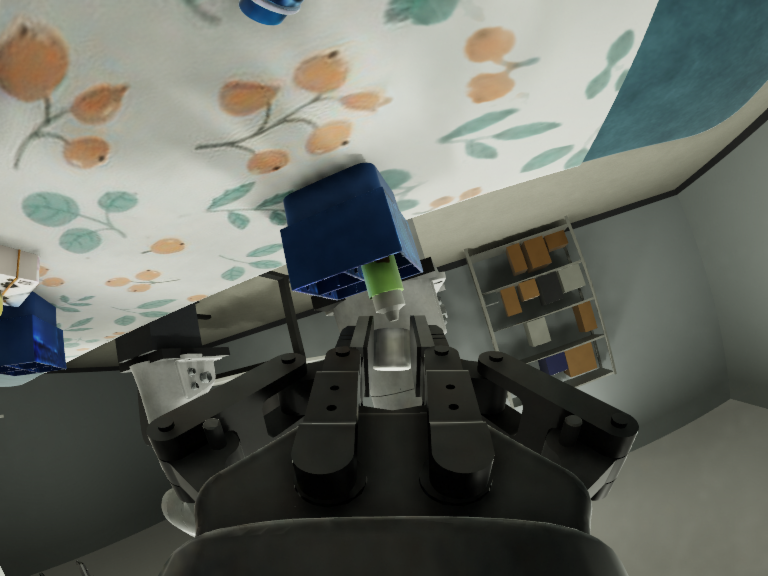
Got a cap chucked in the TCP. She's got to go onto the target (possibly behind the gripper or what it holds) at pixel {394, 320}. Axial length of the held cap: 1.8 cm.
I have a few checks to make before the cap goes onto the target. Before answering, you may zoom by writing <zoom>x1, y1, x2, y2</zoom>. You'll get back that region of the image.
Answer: <zoom>350, 280, 450, 380</zoom>
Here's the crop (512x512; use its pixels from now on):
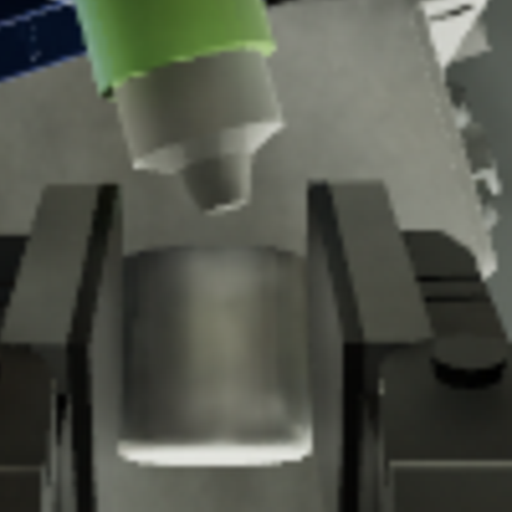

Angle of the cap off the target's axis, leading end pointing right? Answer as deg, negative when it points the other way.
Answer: +15

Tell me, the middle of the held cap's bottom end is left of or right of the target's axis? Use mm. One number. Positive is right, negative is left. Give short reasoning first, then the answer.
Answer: Leading end at [213, 262], target at [225, 208]
Gap along the axis ≈ 5.1 mm
Pushed straight on, it lands at [199, 210]
Its miss has a component of 26.3 px left
Scale that way ≈ 10.5 px/mm
Offset = 26.3 / 10.5 = 2.5 mm
Answer: -2.5

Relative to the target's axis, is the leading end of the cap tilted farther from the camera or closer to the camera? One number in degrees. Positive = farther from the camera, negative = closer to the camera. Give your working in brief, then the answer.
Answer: If it were straight, the cap would be seen about 87° from end-on
It's seen about 79° from end-on
Its tail end leans 87 - 79 = 8° closer to the camera, so its leading end points farther from the camera
Answer: +8
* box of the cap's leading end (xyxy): [118, 243, 308, 280]
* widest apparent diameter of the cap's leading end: 190 px
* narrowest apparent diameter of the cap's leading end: 37 px
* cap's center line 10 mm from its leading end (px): [214, 368]
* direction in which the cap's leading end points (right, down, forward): [0.00, -0.95, 0.32]
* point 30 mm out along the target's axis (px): [309, 506]
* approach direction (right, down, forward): [-0.27, -0.95, 0.19]
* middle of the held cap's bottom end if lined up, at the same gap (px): [239, 258]
